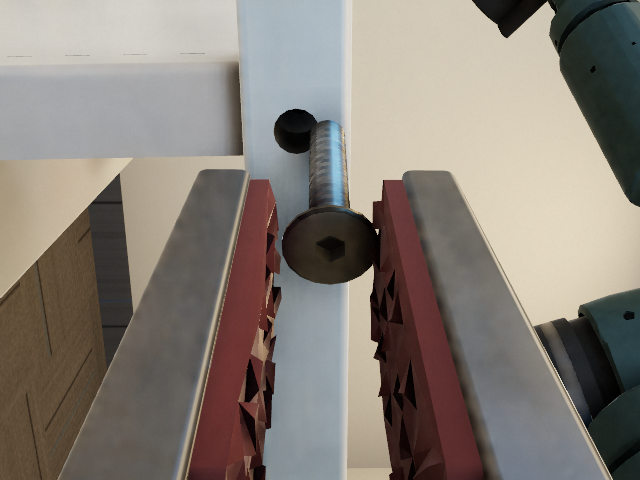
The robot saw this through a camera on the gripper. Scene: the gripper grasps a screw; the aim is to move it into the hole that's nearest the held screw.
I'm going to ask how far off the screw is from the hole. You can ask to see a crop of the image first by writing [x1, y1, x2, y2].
[220, 90, 420, 290]
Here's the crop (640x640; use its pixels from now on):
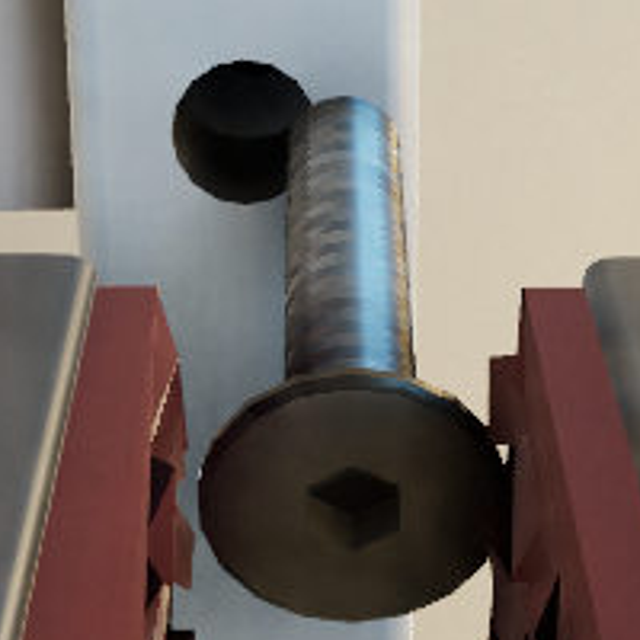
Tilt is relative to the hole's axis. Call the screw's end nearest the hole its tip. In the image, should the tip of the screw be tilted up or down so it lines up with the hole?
down
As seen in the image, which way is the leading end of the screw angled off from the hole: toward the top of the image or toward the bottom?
top
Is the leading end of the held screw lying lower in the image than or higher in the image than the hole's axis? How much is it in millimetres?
0.3 mm higher
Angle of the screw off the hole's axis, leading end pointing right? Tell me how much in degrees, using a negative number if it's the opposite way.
1
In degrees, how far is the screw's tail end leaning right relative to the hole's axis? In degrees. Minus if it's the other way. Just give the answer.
-1
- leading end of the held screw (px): (343, 140)
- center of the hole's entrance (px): (244, 133)
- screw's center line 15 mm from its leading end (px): (348, 331)
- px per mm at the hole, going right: 22.9
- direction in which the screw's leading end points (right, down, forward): [0.00, -0.60, 0.80]
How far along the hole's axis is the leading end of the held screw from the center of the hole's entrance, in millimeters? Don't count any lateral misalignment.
Hard to tell when looking along the axis: about 0 to 4 mm. A side view would help.
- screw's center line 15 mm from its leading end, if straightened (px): (356, 242)
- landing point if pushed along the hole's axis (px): (341, 125)
